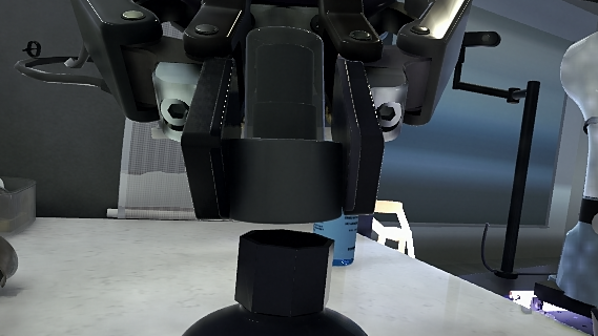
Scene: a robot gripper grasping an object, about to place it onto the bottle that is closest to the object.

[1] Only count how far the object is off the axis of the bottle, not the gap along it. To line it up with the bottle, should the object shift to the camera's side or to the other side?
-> the camera's side
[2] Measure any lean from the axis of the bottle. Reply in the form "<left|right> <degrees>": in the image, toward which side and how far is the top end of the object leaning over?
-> left 5
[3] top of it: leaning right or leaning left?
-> left
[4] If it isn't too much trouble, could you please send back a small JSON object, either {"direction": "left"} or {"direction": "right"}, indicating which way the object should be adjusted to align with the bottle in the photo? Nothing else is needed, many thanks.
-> {"direction": "right"}
